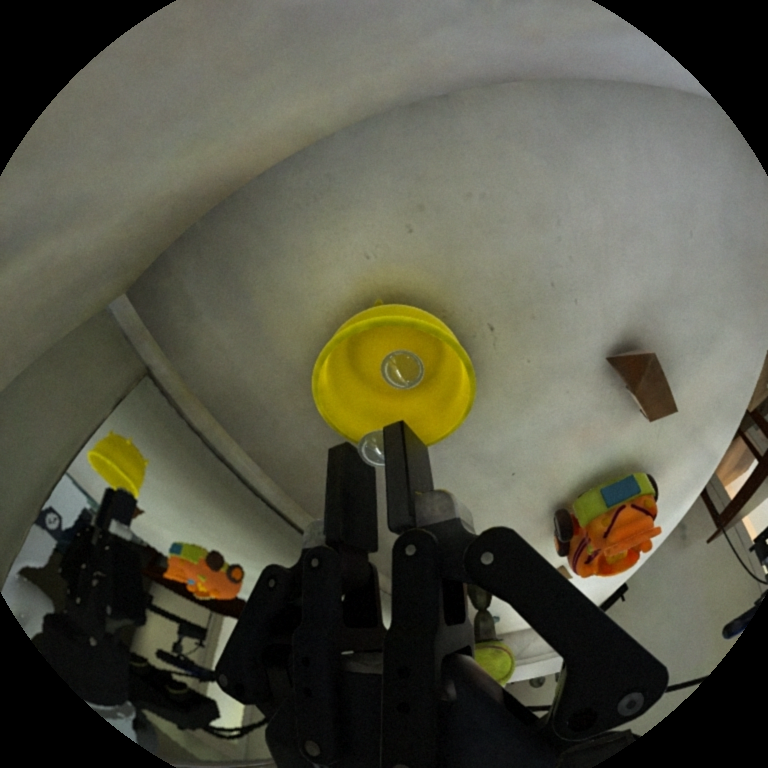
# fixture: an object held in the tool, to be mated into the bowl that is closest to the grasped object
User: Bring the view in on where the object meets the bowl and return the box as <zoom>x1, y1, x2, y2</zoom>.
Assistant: <zoom>230, 180, 560, 510</zoom>
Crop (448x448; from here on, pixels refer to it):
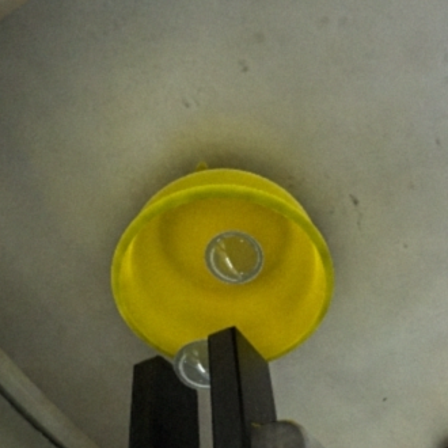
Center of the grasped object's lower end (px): (208, 355)
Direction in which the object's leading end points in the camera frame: [-0.02, -0.67, 0.74]

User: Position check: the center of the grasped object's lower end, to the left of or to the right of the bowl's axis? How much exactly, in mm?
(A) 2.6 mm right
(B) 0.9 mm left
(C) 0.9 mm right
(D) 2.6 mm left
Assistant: D

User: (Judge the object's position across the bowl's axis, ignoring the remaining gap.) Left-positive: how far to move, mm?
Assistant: -2.6 mm

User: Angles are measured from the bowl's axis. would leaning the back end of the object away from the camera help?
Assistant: no
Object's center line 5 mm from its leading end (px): (209, 370)
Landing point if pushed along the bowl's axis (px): (209, 347)
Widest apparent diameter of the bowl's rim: 206 px
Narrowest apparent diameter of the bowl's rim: 165 px
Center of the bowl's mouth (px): (222, 295)

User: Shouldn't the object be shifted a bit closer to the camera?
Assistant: Yes

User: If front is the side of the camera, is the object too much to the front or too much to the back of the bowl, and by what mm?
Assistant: Too much to the back, 19.6 mm.
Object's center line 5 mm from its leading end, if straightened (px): (208, 368)
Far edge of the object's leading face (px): (207, 374)
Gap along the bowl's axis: 3.4 mm
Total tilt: 8 degrees
